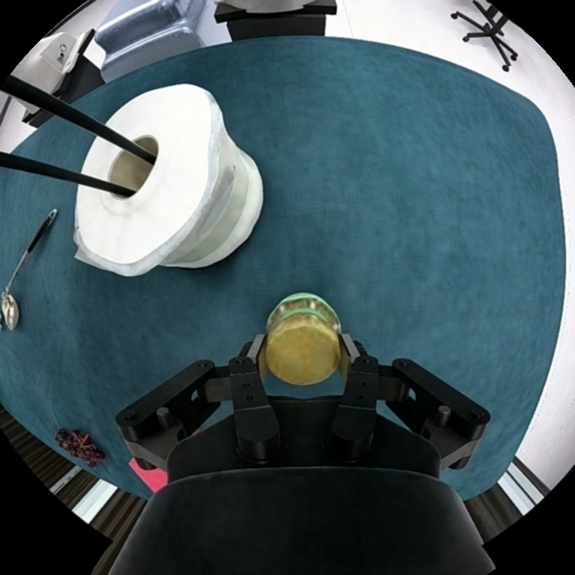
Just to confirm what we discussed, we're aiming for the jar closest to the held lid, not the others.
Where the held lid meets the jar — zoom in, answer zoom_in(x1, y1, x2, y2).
zoom_in(230, 280, 350, 400)
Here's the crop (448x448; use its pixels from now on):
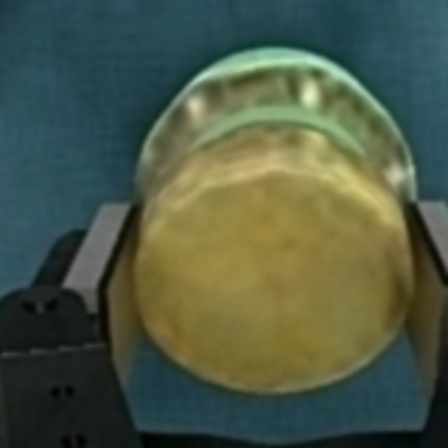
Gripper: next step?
Swing the held lid's tail end 15° to the near side, pivoting on its leading end. Move the held lid 0.6 mm right. Then push it straight on.
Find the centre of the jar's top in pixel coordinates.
(275, 229)
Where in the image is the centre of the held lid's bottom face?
(272, 242)
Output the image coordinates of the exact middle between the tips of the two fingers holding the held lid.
(273, 264)
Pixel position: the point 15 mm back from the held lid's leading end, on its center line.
(273, 294)
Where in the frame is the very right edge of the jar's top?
(389, 226)
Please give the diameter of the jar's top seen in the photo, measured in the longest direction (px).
227 px
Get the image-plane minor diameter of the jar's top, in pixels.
211 px
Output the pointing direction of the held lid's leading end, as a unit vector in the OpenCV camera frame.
[0.05, -0.36, 0.93]
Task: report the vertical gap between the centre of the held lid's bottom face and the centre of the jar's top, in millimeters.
7.7 mm
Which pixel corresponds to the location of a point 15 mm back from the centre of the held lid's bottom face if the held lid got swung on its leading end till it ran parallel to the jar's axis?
(273, 273)
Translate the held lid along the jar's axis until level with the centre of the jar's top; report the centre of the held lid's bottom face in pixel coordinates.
(272, 229)
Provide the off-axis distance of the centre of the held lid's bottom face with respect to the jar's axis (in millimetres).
0.6 mm
